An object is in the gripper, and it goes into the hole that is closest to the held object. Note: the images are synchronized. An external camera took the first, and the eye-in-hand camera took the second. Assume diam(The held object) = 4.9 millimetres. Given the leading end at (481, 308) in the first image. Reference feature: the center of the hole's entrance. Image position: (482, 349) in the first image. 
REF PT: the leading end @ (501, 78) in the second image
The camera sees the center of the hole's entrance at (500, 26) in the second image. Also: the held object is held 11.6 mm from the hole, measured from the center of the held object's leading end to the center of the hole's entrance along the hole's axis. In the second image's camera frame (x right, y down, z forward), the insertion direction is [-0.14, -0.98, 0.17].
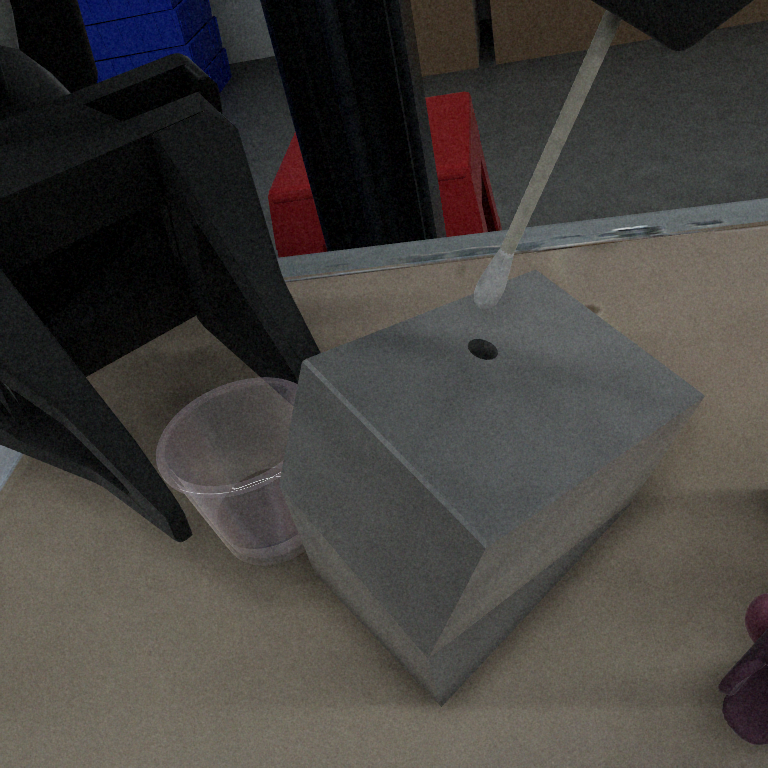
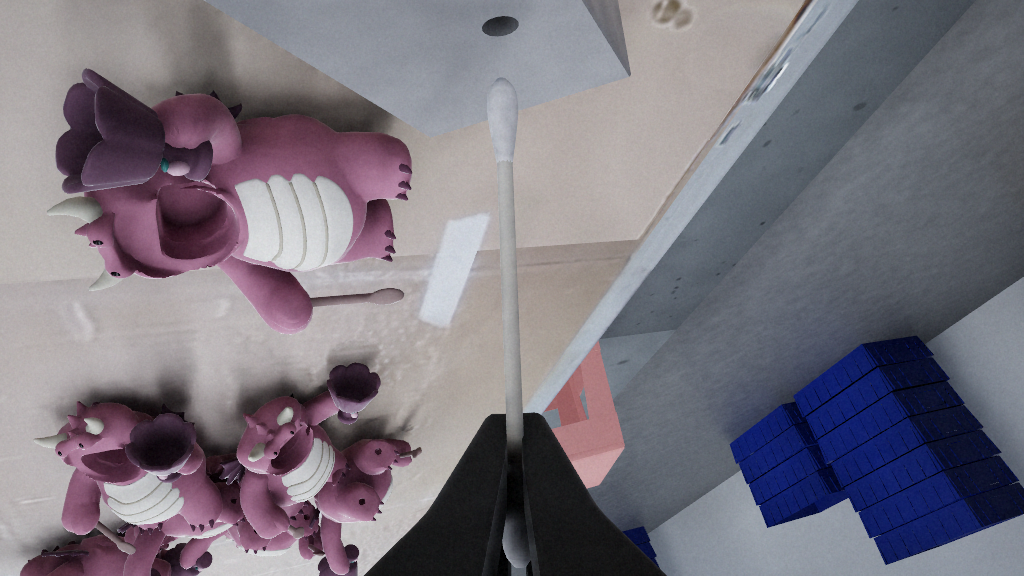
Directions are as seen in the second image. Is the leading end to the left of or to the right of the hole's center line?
Left
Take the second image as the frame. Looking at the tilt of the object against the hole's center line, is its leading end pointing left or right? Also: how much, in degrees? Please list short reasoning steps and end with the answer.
Leading end at (501, 78)
50 mm back along its center line: (514, 400)
If it were straight, that would be at (547, 397)
The difference has a component of 33.0 px left
At about 6.9 px/mm, that's 33.0 / 6.9 = 4.8 mm
Its rear end leans asin(4.8 / 50) = 6° that way, so its leading end points right
Final answer: Right, 6 deg
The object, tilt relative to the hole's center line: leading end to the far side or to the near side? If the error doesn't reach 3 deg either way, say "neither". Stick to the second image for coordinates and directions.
neither
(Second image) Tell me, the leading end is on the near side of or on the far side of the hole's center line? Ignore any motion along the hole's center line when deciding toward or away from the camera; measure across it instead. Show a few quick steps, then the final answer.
The second image: leading end at (501, 78), hole at (500, 26)
The first image: leading end at (481, 308), hole at (482, 349)
Let g be the gap along the axis, d the offset away from the second image's camera, and s the offset to the right in the second image
s ≈ -1.0 mm
In the second image it looks 7.6 mm out along the axis: 0.87 g + 0.5 d = 7.6
In the first image it looks -3.1 mm across the axis (right is positive): 0.76 d - 0.65 s = -3.1
Solving: g = 11.6 mm, d = -4.9 mm
Final answer: Near side
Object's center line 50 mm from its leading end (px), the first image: (600, 44)
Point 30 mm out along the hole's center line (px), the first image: (534, 218)
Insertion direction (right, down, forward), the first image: [-0.21, 0.72, 0.67]
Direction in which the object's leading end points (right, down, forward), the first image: [-0.23, 0.64, 0.73]
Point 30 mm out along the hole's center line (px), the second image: (525, 198)
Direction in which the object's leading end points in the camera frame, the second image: [-0.04, -0.98, 0.18]
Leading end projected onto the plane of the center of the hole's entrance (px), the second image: (491, 11)
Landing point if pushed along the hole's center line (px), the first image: (463, 354)
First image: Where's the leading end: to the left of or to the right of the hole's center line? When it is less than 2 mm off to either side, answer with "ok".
Left
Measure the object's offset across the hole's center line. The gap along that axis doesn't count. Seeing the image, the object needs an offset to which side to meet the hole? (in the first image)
The right
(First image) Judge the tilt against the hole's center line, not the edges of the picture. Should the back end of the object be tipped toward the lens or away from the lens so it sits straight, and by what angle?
Away from the lens, 5°
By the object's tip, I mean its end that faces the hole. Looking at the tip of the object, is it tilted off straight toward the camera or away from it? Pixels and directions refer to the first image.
Away
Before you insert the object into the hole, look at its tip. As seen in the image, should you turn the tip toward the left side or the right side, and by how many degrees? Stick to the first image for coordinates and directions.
The right side, 3 degrees
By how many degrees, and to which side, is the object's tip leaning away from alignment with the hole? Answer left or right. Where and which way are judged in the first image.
3 degrees, left
